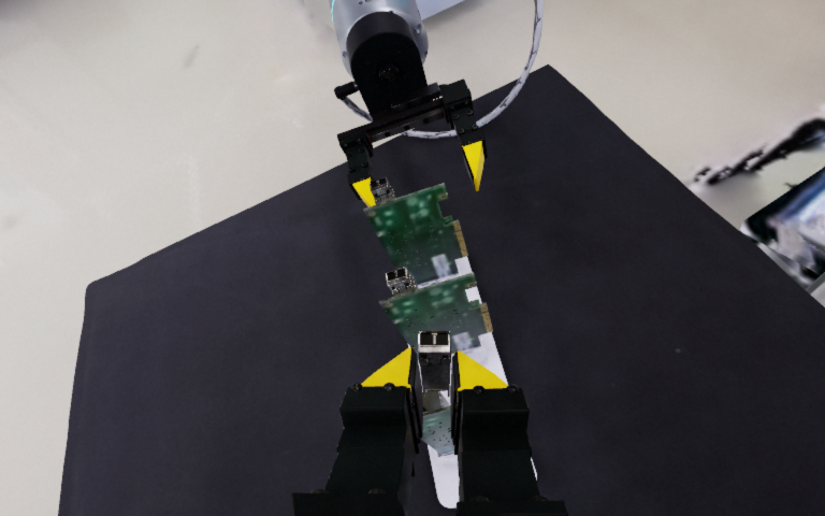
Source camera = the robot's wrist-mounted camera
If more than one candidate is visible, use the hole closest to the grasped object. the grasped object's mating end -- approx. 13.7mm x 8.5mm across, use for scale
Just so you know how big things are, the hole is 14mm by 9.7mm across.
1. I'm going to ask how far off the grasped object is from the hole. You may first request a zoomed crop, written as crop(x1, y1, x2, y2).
crop(370, 330, 480, 440)
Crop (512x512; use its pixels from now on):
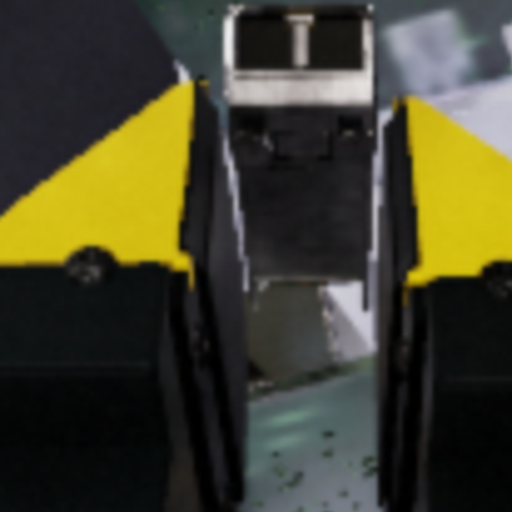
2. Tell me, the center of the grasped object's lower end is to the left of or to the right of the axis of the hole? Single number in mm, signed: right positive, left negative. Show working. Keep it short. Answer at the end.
Lower end at [310, 277], hole at [265, 331]
Gap along the axis ≈ 9.1 mm
Pushed straight in, it lands at [325, 298]
Its miss has a component of 61.1 px right
Scale that way ≈ 8.4 px/mm
Offset = 61.1 / 8.4 = 7.3 mm
Final answer: 7.3
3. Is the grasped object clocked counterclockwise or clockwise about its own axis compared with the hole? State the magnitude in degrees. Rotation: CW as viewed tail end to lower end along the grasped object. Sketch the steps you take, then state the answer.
Across its lower end, its midline runs from [249, 277] to [371, 277]
Matched to the hole, that would run from [251, 289] to [369, 265]
So it's rolled about 12° clockwise
Final answer: clockwise, 12°
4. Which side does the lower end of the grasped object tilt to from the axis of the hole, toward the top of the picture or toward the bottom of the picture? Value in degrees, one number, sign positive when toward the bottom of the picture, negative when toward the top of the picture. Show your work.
Lower end at [310, 277]
50 mm back along its center line: [301, 79]
If it were straight, that would be at [201, 130]
The difference has a component of 45.7 px toward the top of the picture
At about 10.47 px/mm, that's 45.7 / 10.47 = 4.4 mm
Its tail end leans asin(4.4 / 50) = 5° that way, so its lower end points toward the bottom of the picture
Final answer: 5
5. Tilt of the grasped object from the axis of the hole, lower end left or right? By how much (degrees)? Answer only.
left, 11°
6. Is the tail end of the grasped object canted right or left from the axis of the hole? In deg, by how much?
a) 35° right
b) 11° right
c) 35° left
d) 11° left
b
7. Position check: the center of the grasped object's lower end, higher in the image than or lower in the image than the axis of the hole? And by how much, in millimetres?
higher, 3.3 mm
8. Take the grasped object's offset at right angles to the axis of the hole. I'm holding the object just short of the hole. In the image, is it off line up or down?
up
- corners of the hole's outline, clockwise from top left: [200, 306], [313, 274], [332, 357], [216, 389]
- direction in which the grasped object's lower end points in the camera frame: [0.06, 0.61, 0.79]
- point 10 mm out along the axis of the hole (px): [246, 309]
